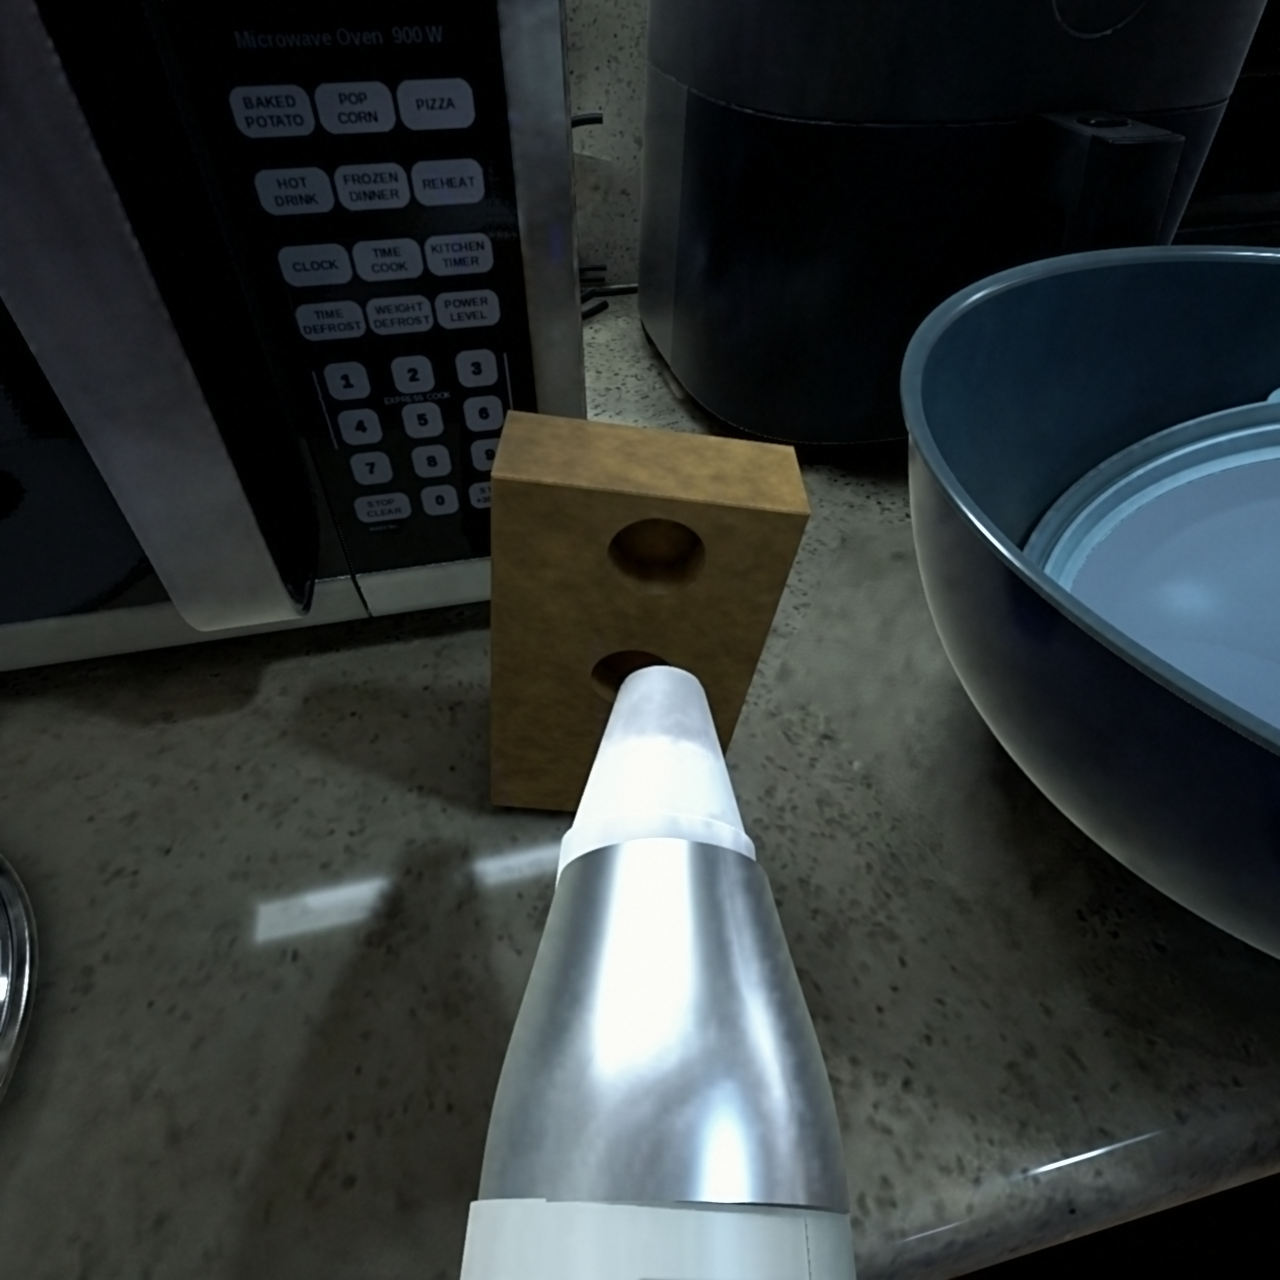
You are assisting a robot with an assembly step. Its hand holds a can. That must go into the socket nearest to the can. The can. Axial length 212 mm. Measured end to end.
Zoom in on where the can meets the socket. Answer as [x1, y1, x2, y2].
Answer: [90, 300, 850, 1060]
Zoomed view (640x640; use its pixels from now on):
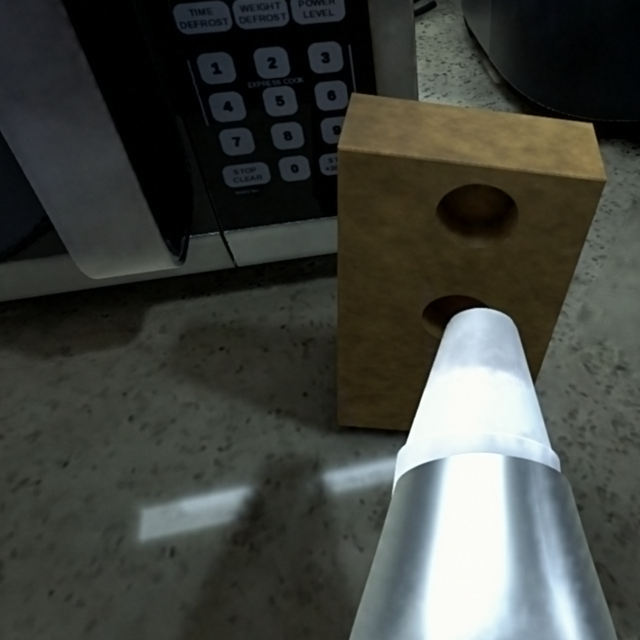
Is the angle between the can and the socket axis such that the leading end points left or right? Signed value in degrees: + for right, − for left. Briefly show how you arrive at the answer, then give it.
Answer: Leading end at (481, 322)
50 mm back along its center line: (478, 515)
If it were straight, that would be at (485, 503)
The difference has a component of 6.7 px left
At about 4.83 px/mm, that's 6.7 / 4.83 = 1.4 mm
Its back end leans asin(1.4 / 50) = 2° that way, so its leading end points right
Final answer: 2
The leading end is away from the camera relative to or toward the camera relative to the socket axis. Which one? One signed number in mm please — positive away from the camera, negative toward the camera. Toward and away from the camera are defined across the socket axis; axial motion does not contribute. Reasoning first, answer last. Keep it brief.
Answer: Leading end at (481, 322), socket at (477, 217)
Gap along the axis ≈ 29.6 mm
Pushed straight in, it lands at (480, 247)
Its miss has a component of 30.6 px away from the camera
Scale that way ≈ 2.71 px/mm
Offset = 30.6 / 2.71 = 11.3 mm
Final answer: 11.3
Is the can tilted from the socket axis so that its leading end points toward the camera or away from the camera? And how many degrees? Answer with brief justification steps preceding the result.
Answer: Leading end at (481, 322)
50 mm back along its center line: (478, 515)
If it were straight, that would be at (485, 503)
The difference has a component of 13.5 px away from the camera
At about 2.29 px/mm, that's 13.5 / 2.29 = 5.9 mm
Its back end leans asin(5.9 / 50) = 7° that way, so its leading end points toward the camera
Final answer: Toward, 7°
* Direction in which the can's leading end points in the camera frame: [0.03, -0.78, 0.63]
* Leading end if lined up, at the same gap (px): (478, 291)
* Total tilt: 7°
